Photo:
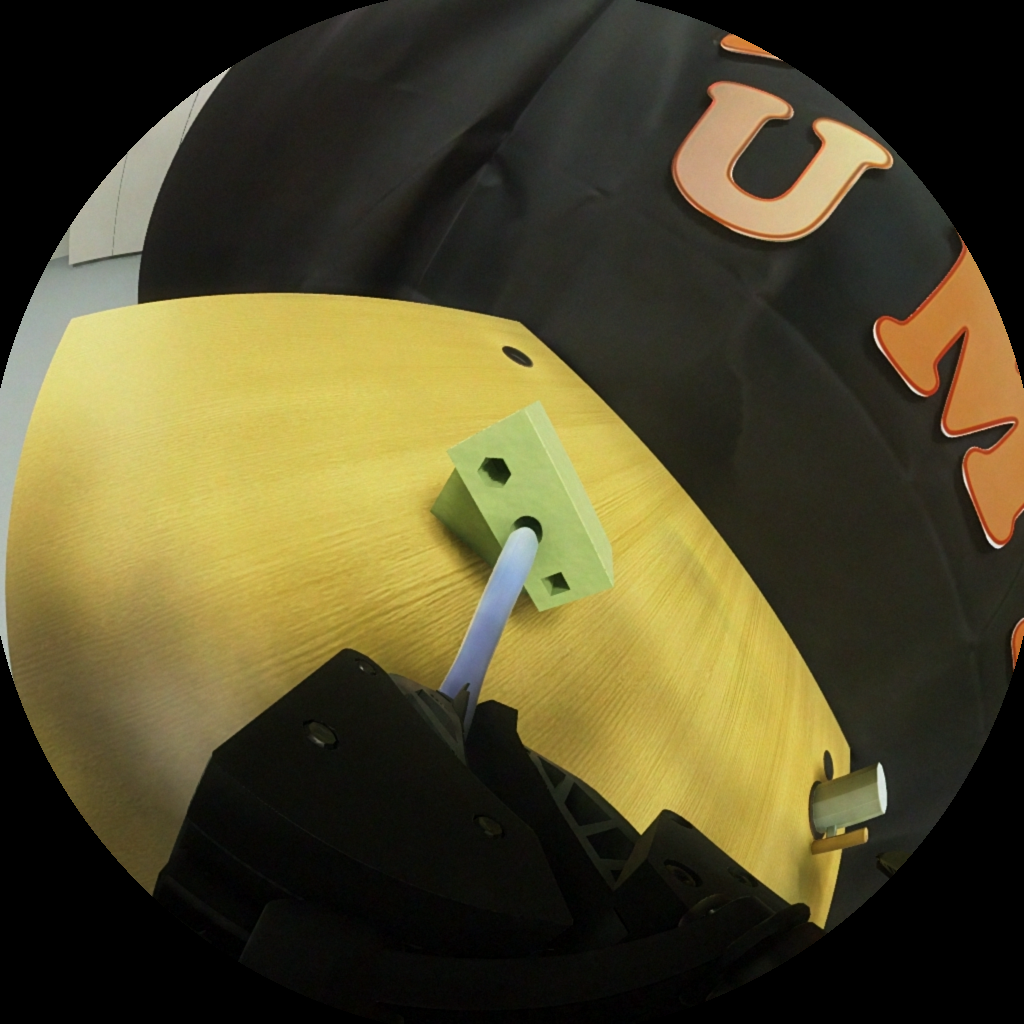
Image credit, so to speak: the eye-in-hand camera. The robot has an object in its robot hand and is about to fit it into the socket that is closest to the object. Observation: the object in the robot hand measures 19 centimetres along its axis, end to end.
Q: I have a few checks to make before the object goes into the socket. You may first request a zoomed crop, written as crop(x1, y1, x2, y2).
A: crop(460, 470, 610, 620)
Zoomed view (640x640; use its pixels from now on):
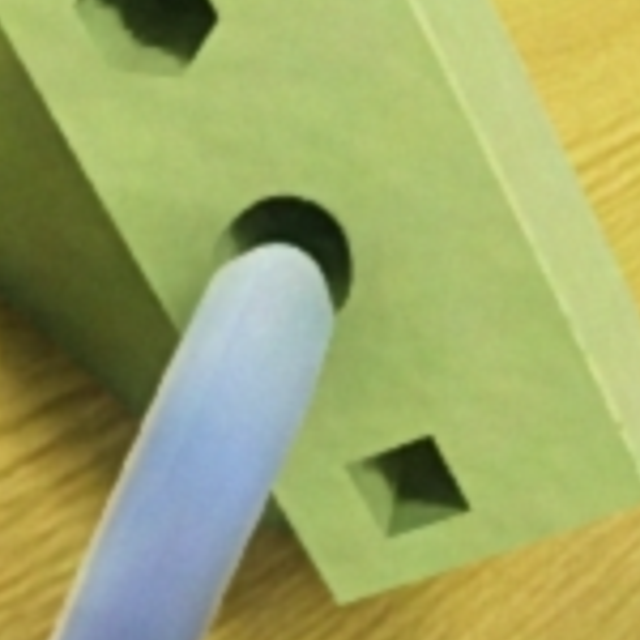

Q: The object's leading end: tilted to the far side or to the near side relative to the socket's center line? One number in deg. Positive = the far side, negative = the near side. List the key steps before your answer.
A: Leading end at (279, 288)
50 mm back along its center line: (150, 595)
If it were straight, that would be at (171, 544)
The difference has a component of 59.0 px to the far side
At about 9.0 px/mm, that's 59.0 / 9.0 = 6.6 mm
Its rear end leans asin(6.6 / 50) = 8° that way, so its leading end points to the near side
Answer: -8

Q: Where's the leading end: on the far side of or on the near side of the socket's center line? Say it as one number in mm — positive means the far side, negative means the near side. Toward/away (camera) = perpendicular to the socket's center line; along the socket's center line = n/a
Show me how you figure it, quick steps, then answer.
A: Leading end at (279, 288), socket at (284, 263)
Gap along the axis ≈ 10.9 mm
Pushed straight in, it lands at (295, 248)
Its miss has a component of 18.0 px to the near side
Scale that way ≈ 7.55 px/mm
Offset = 18.0 / 7.55 = 2.4 mm
Answer: -2.4

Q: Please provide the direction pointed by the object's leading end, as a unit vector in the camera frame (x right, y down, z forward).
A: [0.25, -0.48, 0.84]

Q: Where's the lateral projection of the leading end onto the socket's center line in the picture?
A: (267, 303)
